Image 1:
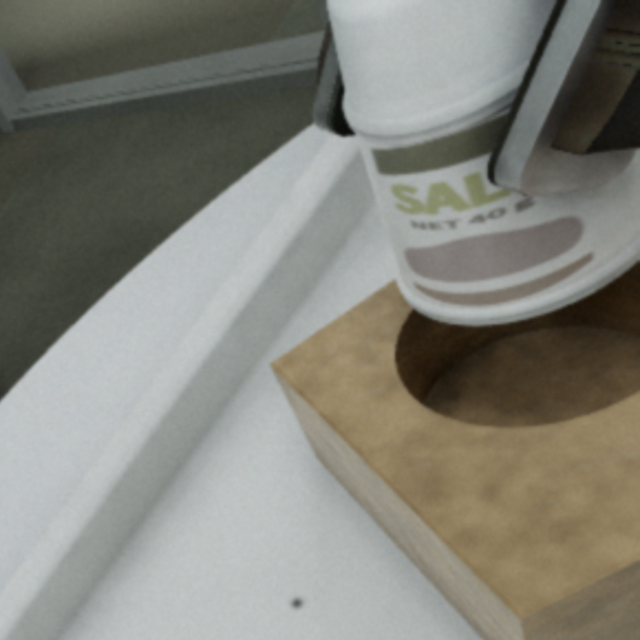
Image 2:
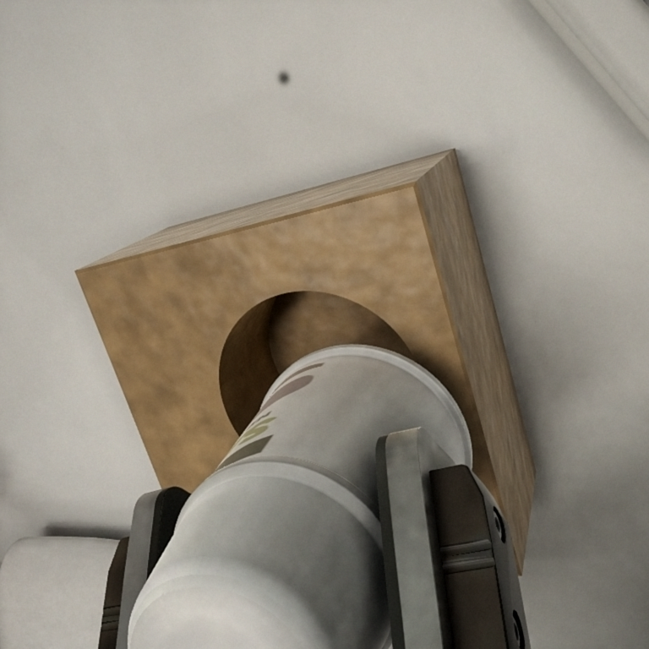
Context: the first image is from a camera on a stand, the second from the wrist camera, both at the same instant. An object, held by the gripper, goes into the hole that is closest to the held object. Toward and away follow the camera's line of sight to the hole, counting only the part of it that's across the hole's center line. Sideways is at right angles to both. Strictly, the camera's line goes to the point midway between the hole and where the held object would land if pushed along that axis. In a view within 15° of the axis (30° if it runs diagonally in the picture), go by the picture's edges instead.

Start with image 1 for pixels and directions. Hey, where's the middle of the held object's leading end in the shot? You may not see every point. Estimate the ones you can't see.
(522, 235)

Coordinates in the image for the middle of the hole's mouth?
(531, 328)

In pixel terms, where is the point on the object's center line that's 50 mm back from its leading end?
(457, 33)

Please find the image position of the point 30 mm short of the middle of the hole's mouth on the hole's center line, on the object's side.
(518, 224)

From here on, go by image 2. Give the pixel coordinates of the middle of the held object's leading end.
(361, 448)

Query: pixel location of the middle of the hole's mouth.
(318, 395)

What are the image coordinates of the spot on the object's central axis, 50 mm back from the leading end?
(278, 584)

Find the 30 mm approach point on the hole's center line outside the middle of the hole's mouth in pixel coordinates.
(267, 462)

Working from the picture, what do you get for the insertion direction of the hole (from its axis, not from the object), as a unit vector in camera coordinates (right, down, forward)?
[0.32, -0.35, 0.88]

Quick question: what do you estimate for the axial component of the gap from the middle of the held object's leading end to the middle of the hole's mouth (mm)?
12.7 mm

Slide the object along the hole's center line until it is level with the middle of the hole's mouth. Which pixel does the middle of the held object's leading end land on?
(377, 420)

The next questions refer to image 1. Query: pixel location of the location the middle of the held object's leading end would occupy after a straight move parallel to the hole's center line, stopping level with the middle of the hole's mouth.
(527, 277)

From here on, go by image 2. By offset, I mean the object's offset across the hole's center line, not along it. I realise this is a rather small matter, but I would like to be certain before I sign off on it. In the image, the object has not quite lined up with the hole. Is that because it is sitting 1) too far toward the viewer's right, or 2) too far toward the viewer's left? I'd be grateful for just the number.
1

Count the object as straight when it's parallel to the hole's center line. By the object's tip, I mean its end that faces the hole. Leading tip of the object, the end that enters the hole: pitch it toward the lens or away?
Toward the lens

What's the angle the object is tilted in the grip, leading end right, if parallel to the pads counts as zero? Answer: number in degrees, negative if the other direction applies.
0
